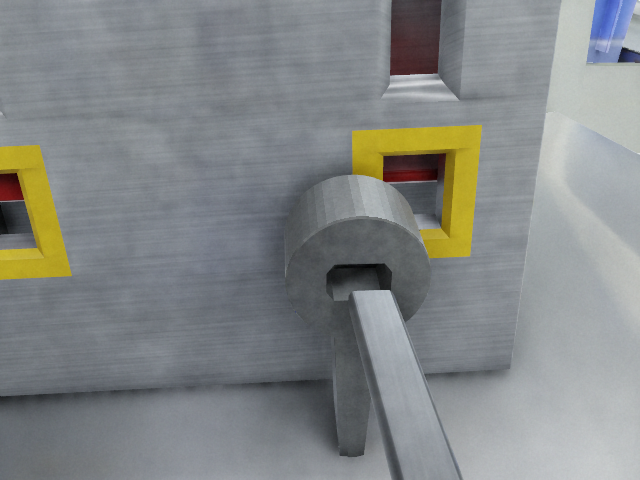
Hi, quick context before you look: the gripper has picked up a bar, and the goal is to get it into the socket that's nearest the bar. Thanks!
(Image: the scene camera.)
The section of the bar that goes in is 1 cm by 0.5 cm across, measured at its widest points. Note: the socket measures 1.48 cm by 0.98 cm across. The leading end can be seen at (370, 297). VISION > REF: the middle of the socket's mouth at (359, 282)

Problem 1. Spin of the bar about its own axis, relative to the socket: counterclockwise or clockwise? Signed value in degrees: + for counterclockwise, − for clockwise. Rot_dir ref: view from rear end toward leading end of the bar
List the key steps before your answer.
Across its leading end, its midline runs from (347, 298) to (392, 297)
Matched to the socket, that would run from (347, 298) to (392, 296)
So it's rolled about 1° clockwise
So: -1
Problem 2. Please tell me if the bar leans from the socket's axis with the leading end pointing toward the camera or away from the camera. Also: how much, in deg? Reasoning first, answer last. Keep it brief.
If it were straight, the bar would be seen about 36° from end-on
It's seen about 31° from end-on
Its rear end leans 36 - 31 = 5° toward the camera, so its leading end points away from the camera
So: 5° away
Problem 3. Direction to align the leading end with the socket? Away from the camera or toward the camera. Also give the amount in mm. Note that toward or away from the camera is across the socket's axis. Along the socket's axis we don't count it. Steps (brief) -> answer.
Leading end at (370, 297), socket at (359, 282)
Gap along the axis ≈ 5.4 mm
Pushed straight in, it lands at (367, 283)
Its miss has a component of 3.1 px away from the camera
Scale that way ≈ 3.66 px/mm
Offset = 3.1 / 3.66 = 0.8 mm
So: 0.8 mm toward
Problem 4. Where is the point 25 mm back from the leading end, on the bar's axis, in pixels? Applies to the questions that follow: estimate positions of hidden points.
(390, 363)
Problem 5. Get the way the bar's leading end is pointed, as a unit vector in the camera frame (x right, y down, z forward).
[-0.09, -0.42, 0.90]
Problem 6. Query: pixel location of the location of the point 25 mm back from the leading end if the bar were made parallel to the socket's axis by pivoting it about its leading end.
(385, 373)
